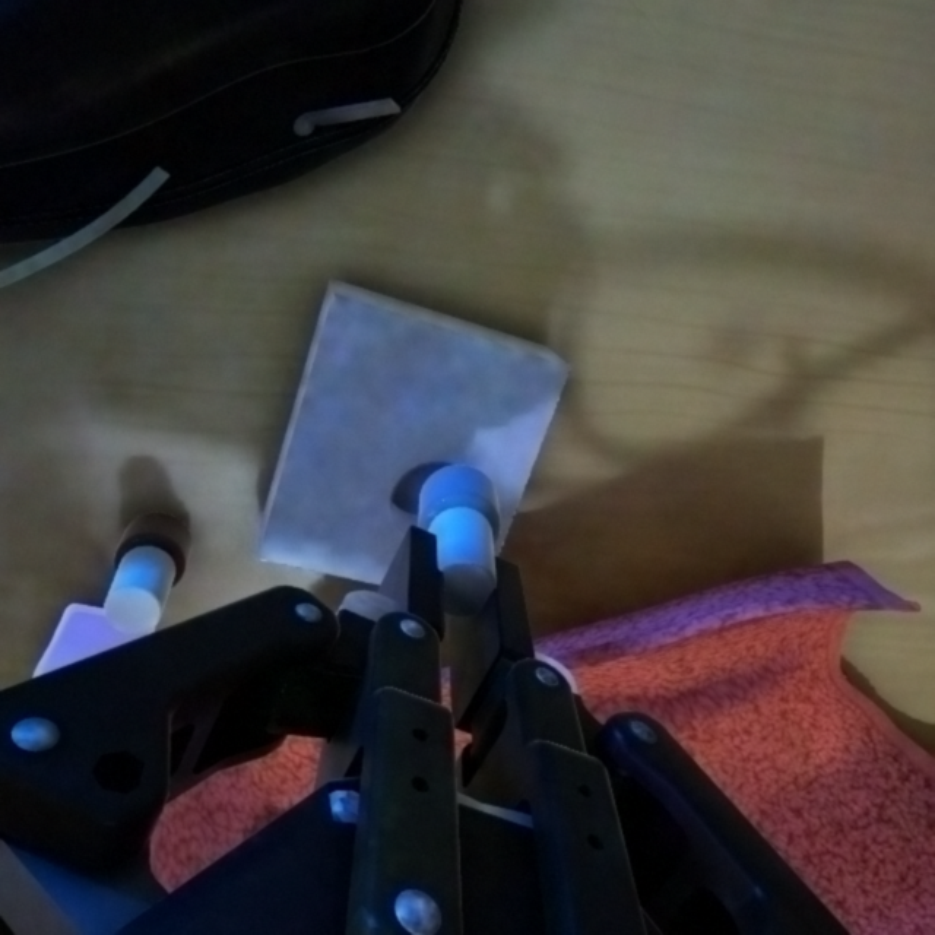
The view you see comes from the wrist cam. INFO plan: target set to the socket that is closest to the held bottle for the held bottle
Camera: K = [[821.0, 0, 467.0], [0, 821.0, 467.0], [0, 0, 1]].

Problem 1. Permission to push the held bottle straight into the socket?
No. Swing the held bottle's tail end 10 deg right, pivoting on its leading end. Shift the held bottle 6.5 mm left and 9.9 mm away from the camera. Then push it straight in.
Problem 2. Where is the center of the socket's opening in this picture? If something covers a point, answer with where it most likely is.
(434, 503)
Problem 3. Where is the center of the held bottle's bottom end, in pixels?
(458, 498)
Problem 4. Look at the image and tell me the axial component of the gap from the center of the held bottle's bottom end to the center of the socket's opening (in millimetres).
23.9 mm
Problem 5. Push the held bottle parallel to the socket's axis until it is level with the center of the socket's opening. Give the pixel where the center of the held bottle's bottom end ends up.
(443, 465)
